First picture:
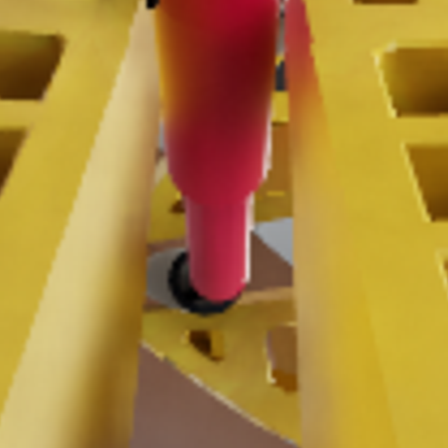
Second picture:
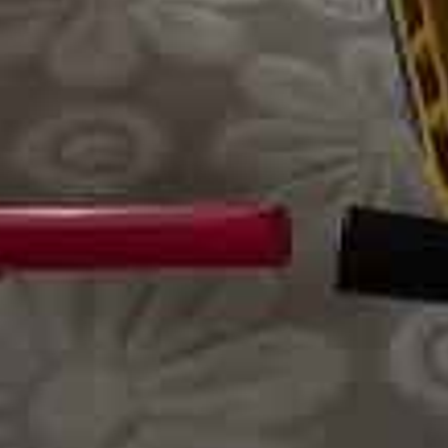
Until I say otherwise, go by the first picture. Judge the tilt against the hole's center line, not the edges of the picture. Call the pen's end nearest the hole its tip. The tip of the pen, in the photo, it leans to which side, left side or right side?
right
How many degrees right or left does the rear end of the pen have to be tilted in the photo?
11° right.
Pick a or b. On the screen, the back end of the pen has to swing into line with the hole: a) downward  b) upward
a
